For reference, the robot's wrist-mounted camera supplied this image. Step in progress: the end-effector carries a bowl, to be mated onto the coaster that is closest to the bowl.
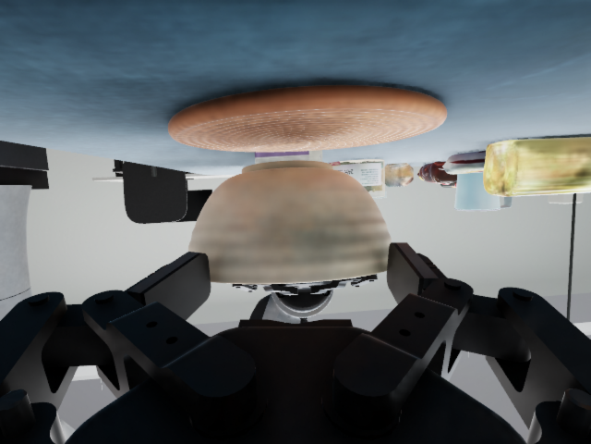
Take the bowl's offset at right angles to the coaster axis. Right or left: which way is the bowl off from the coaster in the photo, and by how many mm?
Left, 11.8 mm
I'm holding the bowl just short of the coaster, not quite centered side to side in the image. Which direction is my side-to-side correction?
Rightward.
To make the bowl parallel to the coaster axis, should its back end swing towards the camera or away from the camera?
away
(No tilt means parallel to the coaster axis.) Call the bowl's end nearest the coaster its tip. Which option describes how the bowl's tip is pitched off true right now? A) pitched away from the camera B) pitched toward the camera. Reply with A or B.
A
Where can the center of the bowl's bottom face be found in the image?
(287, 168)
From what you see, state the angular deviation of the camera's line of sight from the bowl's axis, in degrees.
80
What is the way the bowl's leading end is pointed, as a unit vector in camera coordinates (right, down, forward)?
[-0.05, -1.00, 0.00]
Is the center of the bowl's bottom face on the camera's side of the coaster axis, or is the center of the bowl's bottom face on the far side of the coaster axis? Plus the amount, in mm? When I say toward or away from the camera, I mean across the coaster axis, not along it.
Unclear from this view: probably between 15.0 mm to the camera's side and 2.0 mm to the far side. A closer look or another angle would help.
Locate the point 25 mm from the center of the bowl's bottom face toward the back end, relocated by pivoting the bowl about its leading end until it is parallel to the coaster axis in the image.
(289, 210)
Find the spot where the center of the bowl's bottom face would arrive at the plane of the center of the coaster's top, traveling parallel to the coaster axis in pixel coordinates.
(285, 137)
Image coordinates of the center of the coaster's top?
(305, 138)
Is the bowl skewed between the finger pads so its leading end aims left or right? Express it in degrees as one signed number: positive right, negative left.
-3
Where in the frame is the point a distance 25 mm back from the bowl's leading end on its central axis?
(289, 211)
